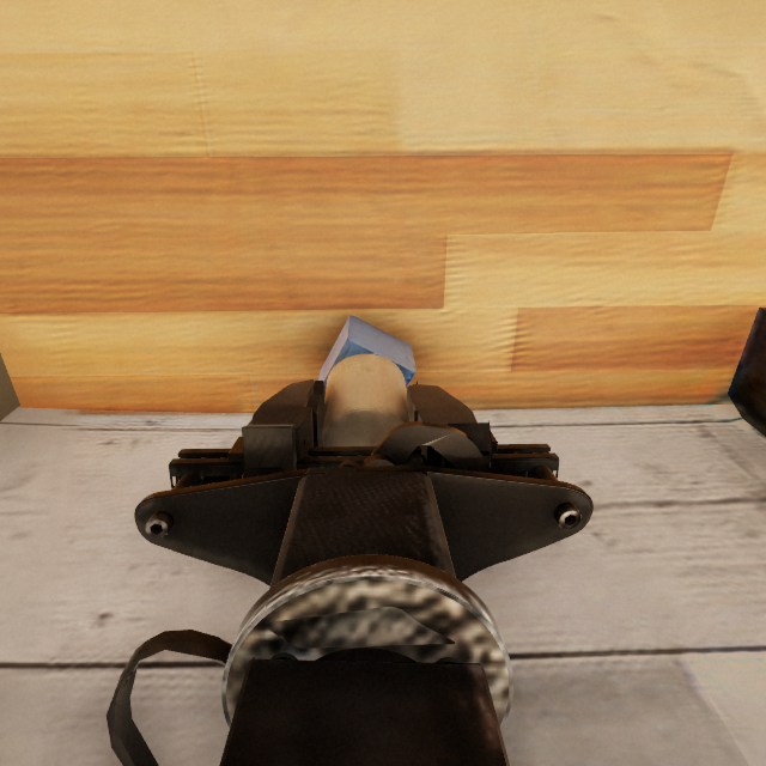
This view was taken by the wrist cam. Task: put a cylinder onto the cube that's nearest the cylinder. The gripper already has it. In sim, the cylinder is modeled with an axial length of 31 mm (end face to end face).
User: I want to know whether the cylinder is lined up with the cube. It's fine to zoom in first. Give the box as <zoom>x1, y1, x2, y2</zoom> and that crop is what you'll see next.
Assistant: <zoom>250, 240, 450, 440</zoom>
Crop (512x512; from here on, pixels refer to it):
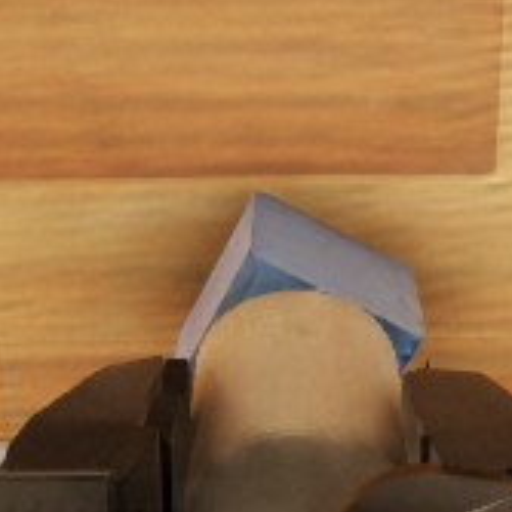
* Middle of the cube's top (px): (295, 375)
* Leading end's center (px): (296, 368)
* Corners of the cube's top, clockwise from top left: (251, 253), (427, 339), (334, 485), (166, 410)
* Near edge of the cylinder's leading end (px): (297, 285)
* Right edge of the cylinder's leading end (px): (396, 368)
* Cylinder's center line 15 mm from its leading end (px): (297, 436)
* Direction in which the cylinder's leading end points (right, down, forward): [-0.03, -0.61, 0.79]
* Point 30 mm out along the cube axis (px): (294, 481)
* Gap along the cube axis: 7.1 mm
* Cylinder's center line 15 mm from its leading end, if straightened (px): (296, 419)
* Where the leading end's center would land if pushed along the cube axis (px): (296, 346)
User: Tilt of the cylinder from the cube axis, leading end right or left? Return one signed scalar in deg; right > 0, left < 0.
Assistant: -1
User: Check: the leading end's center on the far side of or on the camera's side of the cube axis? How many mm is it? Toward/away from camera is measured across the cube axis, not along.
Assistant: 4.8 mm to the camera's side
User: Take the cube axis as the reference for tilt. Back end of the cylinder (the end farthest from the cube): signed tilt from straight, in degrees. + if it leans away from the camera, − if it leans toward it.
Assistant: 11°
